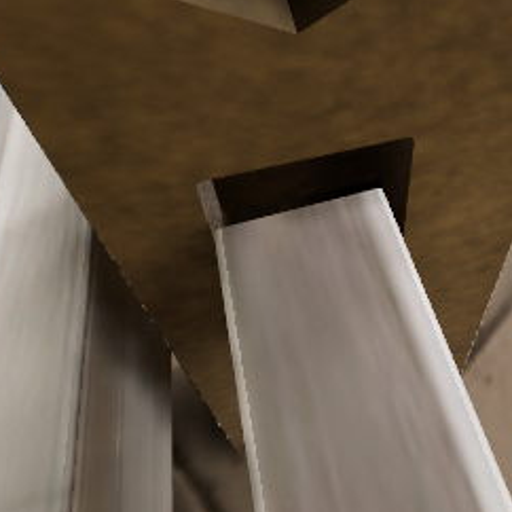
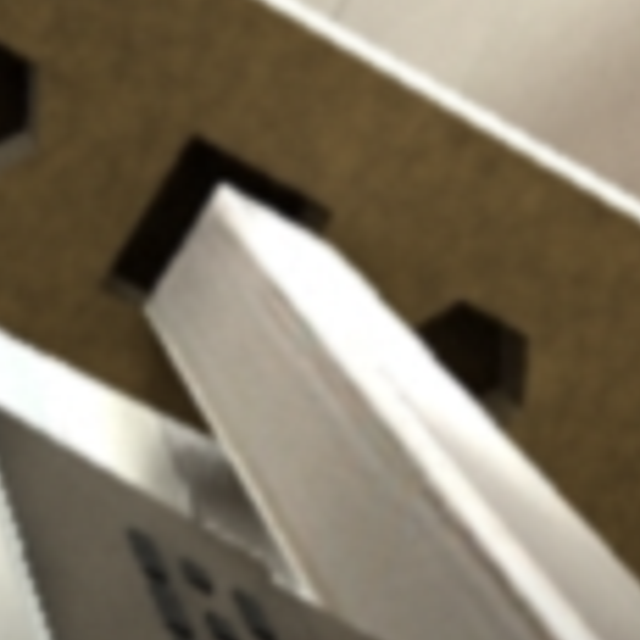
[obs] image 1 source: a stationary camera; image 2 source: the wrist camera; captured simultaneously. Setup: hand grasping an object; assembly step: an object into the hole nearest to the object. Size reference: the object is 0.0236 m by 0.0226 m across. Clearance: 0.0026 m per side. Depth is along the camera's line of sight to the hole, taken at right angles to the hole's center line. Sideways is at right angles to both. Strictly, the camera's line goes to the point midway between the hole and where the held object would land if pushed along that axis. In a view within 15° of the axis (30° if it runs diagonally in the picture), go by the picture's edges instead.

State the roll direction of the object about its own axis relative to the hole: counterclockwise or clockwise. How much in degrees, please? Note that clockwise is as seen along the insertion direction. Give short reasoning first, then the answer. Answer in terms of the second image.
Across its leading end, its midline runs from x=201, y=342 to x=279, y=216
Matched to the hole, that would run from x=202, y=343 to x=278, y=215
So it's rolled about 1° clockwise
So: clockwise, 1°
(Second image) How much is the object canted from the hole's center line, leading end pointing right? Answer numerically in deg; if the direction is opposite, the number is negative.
-2
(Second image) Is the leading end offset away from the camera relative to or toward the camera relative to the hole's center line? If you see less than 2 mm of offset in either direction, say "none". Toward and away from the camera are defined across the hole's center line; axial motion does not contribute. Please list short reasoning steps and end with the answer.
The second image: leading end at x=240, y=279, hole at x=217, y=249
The first image: leading end at x=305, y=250, hole at x=315, y=217
Let g be the gap along the axis, d the offset away from the second image's camera, and s the offset to the right in the second image
s ≈ 0.6 mm
In the second image it looks 6.0 mm out along the axis: 0.36 g + 0.93 d = 6.0
In the first image it looks 4.3 mm out along the axis: 0.84 g + 0.45 d + 0.29 s = 4.3
Solving: g = 1.8 mm, d = 5.7 mm
So: away
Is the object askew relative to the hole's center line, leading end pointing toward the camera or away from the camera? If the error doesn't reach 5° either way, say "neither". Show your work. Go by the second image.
Leading end at x=240, y=279
50 mm back along its center line: x=316, y=382
If it were straight, that would be at x=310, y=394
The difference has a component of 6.2 px toward the camera
At about 6.61 px/mm, that's 6.2 / 6.61 = 0.9 mm
Its tail end leans asin(0.9 / 50) = 1° that way, so its leading end points away from the camera
So: neither
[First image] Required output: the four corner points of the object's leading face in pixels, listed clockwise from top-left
x=212, y=230, x=383, y=186, x=376, y=265, x=236, y=306
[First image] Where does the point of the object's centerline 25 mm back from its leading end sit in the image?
x=354, y=428
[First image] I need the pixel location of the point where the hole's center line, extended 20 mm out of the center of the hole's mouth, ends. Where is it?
x=349, y=352
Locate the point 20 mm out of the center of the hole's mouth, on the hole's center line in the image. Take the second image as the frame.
x=242, y=289
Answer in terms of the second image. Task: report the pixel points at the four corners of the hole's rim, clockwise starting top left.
x=192, y=132, x=335, y=212, x=243, y=364, x=97, y=287
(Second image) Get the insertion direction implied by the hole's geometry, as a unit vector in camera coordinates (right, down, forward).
[-0.26, -0.12, 0.96]
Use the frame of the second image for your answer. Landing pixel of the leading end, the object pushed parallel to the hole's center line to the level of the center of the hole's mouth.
x=238, y=275
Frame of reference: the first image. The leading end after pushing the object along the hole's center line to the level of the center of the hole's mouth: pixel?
x=303, y=240
